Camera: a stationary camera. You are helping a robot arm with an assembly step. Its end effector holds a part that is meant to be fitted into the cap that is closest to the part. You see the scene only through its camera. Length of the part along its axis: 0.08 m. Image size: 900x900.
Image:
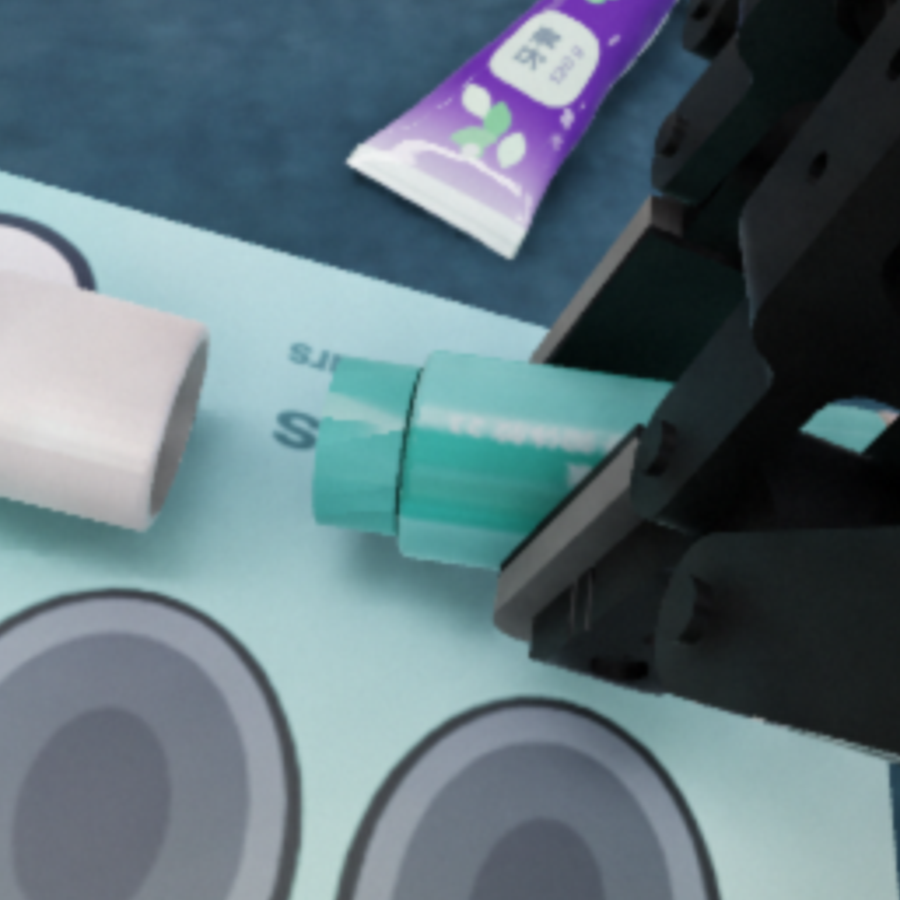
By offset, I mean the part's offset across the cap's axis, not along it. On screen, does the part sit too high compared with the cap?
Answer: Yes
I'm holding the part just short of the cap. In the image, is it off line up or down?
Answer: up
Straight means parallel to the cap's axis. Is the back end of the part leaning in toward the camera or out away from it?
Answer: toward
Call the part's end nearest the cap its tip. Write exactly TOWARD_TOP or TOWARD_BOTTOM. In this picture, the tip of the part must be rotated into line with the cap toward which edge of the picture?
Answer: TOWARD_TOP
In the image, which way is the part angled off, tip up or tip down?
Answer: Tip down
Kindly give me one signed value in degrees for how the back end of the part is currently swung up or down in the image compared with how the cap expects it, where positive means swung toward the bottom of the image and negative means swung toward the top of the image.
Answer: -7°
